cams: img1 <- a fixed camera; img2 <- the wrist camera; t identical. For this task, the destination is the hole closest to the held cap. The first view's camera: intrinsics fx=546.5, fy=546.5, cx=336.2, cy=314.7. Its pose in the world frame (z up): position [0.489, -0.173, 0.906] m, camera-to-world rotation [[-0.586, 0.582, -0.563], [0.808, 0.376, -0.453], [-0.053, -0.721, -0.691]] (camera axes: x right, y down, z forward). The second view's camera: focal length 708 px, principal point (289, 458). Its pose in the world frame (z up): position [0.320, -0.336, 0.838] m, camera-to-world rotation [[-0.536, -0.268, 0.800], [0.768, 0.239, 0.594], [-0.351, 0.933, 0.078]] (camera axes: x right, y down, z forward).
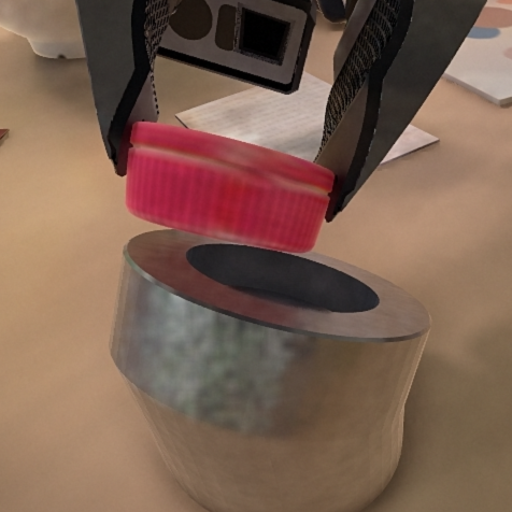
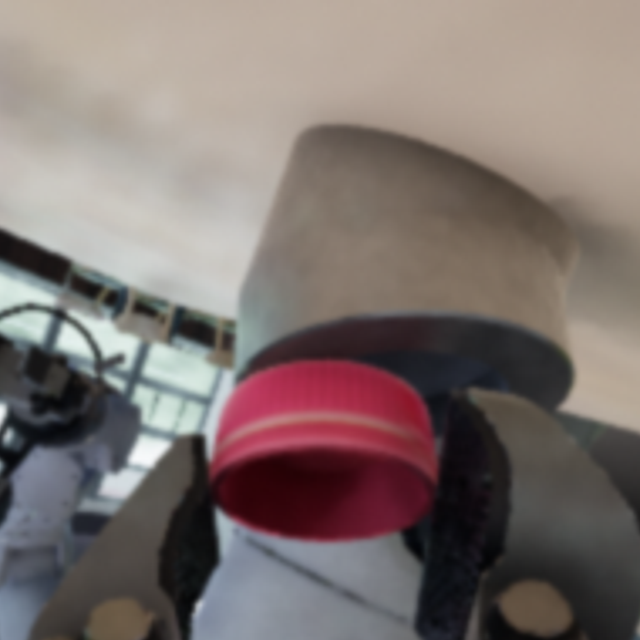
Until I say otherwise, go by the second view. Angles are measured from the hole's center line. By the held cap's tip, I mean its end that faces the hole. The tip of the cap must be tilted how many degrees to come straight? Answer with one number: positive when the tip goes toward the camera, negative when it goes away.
+8°
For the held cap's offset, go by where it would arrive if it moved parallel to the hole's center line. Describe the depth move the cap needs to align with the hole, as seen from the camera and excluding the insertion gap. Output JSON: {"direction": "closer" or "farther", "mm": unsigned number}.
{"direction": "farther", "mm": 5}
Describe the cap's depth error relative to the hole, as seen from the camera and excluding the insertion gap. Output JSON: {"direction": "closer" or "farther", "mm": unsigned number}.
{"direction": "closer", "mm": 5}
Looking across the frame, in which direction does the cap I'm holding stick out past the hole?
To the left.
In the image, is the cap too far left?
Yes
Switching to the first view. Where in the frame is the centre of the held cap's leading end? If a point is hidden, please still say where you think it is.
(222, 233)
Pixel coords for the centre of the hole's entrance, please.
(285, 274)
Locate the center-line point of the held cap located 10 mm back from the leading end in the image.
(231, 186)
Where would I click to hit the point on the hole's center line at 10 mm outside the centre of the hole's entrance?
(296, 229)
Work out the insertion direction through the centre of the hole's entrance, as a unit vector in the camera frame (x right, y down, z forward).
[-0.26, 0.92, 0.30]
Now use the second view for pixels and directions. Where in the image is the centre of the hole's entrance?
(398, 402)
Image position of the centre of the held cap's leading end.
(323, 417)
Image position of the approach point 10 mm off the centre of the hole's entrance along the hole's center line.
(400, 449)
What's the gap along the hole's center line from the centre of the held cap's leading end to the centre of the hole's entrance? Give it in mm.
5 mm
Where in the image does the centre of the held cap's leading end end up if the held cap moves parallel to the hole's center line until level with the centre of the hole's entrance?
(324, 394)
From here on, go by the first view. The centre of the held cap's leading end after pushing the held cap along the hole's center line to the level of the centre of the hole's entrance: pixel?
(217, 255)
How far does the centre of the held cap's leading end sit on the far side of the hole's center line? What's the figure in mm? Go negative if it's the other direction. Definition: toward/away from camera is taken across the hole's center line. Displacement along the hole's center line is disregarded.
3
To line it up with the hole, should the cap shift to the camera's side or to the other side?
the camera's side
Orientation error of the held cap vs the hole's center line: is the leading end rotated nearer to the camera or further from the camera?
nearer
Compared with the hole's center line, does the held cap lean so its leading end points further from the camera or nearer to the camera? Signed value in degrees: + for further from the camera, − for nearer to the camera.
-8
